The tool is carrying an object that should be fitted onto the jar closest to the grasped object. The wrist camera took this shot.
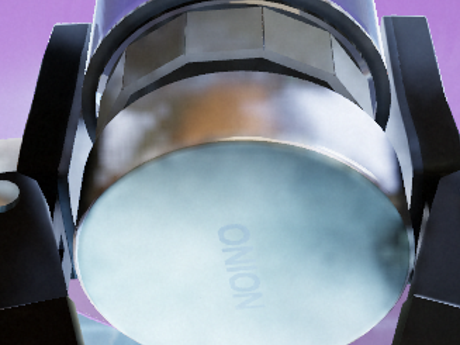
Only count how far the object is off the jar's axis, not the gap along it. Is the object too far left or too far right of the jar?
right
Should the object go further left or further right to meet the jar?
left
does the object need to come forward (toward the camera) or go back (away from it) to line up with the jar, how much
forward, 6 mm
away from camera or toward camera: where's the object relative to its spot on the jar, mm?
away from camera, 6 mm
